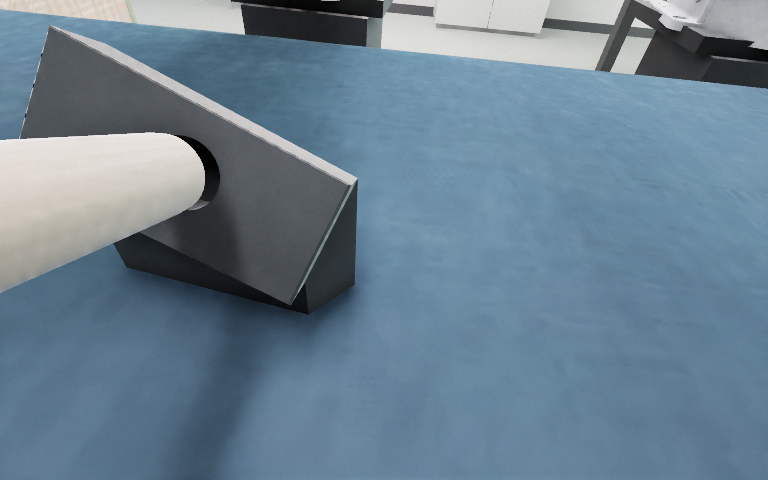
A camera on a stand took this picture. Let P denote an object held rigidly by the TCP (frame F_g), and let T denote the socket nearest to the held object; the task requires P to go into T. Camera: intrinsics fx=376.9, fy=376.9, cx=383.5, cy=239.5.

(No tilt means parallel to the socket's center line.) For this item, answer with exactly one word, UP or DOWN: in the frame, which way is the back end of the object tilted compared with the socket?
DOWN
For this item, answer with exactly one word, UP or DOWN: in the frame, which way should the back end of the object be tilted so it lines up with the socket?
UP
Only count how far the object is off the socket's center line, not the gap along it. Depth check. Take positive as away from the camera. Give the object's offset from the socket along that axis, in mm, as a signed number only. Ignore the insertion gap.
-3.2
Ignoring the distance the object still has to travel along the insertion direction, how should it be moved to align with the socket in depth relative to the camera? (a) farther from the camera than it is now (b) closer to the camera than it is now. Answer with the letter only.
a
